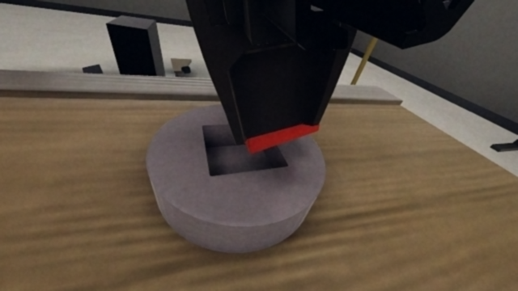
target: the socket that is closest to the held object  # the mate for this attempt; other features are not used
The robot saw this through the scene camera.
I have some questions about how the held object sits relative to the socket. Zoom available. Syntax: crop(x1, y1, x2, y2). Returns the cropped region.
crop(140, 0, 390, 250)
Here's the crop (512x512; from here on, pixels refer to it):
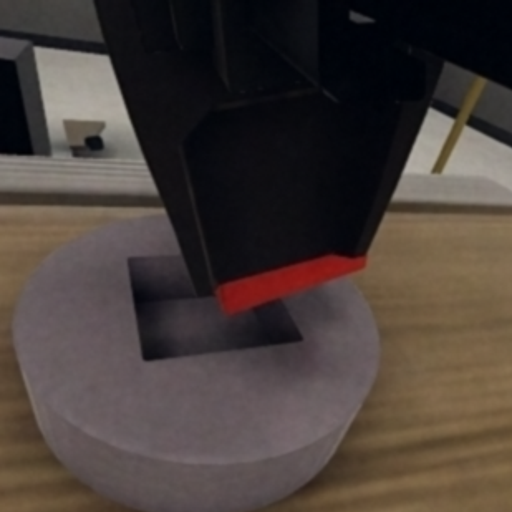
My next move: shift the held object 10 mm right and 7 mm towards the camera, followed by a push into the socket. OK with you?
Not yet. That move goes the wrong way. Tilt the held object's rear end 12° right and 9° away from the camera, pivoting on its lower end. Twist it 4° clockwise, as seen from its rear end. Shift the held object 10 mm left and 7 mm towards the camera. Then push it straight in.
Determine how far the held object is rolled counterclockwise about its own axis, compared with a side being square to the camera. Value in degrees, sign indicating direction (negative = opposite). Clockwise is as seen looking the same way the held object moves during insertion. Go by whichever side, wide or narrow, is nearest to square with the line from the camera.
22
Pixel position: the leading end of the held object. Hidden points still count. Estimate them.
[267, 247]
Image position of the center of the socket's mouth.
[209, 296]
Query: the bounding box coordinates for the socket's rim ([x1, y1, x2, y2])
[126, 251, 305, 361]
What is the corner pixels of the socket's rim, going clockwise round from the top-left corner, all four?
[126, 257], [253, 251], [305, 341], [142, 361]
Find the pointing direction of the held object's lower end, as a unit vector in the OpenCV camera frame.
[0.08, 0.69, 0.72]
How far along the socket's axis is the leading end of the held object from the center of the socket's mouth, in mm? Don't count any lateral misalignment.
10 mm
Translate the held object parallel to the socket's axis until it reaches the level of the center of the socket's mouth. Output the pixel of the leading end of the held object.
[259, 284]
